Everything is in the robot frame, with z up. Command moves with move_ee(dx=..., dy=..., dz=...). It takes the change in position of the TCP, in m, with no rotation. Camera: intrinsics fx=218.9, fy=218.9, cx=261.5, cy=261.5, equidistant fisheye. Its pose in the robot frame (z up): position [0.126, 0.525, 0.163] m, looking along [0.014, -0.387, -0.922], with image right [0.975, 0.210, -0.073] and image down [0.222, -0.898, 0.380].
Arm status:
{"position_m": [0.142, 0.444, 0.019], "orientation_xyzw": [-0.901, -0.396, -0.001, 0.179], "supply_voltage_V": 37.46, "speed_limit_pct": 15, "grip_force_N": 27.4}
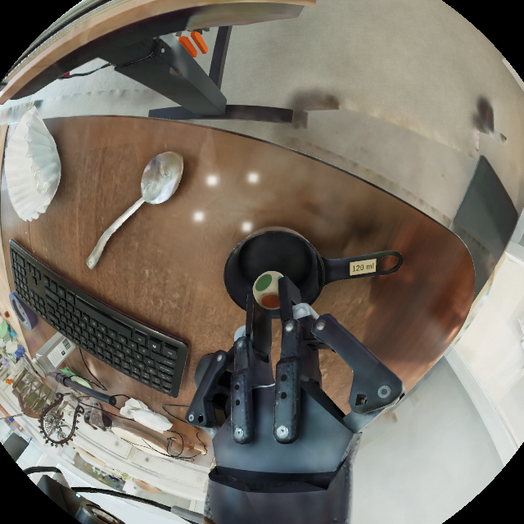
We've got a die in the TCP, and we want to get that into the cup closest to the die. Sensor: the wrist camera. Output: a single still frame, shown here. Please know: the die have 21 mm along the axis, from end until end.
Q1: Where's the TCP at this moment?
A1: [0.142, 0.444, 0.019]
